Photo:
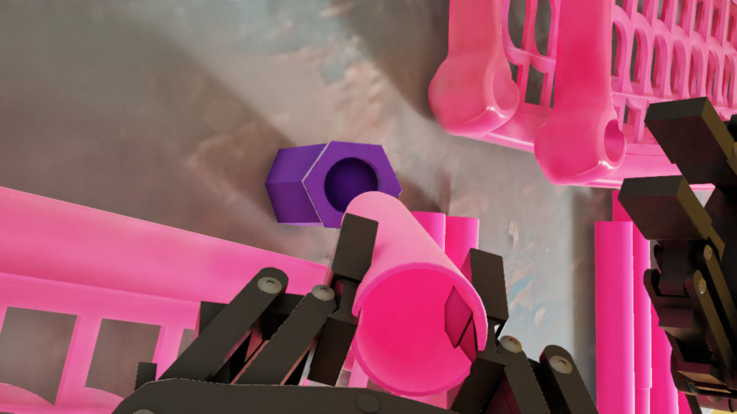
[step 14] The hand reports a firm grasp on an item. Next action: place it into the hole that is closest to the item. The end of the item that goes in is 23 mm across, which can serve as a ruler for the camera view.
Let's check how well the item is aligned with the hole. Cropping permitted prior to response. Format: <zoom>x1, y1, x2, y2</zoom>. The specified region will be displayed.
<zoom>270, 100, 450, 280</zoom>
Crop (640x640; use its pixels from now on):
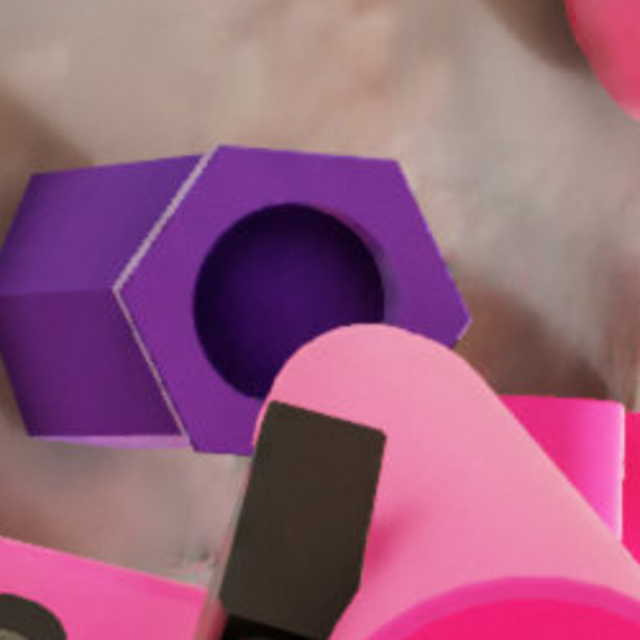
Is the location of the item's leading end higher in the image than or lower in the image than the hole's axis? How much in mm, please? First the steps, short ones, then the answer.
Leading end at (367, 427), hole at (297, 306)
Gap along the axis ≈ 23.5 mm
Pushed straight in, it lands at (345, 414)
Its miss has a component of 109.0 px toward the bottom of the picture
Scale that way ≈ 8.53 px/mm
Offset = 109.0 / 8.53 = 12.8 mm
=> Lower, 12.8 mm
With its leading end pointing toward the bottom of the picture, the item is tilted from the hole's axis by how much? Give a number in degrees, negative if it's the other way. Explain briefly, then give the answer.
Leading end at (367, 427)
50 mm back along its center line: (395, 493)
If it were straight, that would be at (428, 460)
The difference has a component of 33.2 px toward the bottom of the picture
At about 10.82 px/mm, that's 33.2 / 10.82 = 3.1 mm
Its back end leans asin(3.1 / 50) = 4° that way, so its leading end points toward the top of the picture
=> -4
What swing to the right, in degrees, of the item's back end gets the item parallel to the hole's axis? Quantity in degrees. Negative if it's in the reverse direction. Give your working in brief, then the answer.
Leading end at (367, 427)
50 mm back along its center line: (395, 493)
If it were straight, that would be at (428, 460)
The difference has a component of 33.2 px to the left
At about 10.81 px/mm, that's 33.2 / 10.81 = 3.1 mm
Its back end leans asin(3.1 / 50) = 4° that way, so its leading end points to the right
=> 4
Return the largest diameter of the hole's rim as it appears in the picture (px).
208 px
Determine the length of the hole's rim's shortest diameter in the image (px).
206 px
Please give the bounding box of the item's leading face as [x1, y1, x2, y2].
[263, 323, 471, 529]
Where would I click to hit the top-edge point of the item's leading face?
(368, 323)
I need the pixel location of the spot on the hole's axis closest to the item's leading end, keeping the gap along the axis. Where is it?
(316, 310)
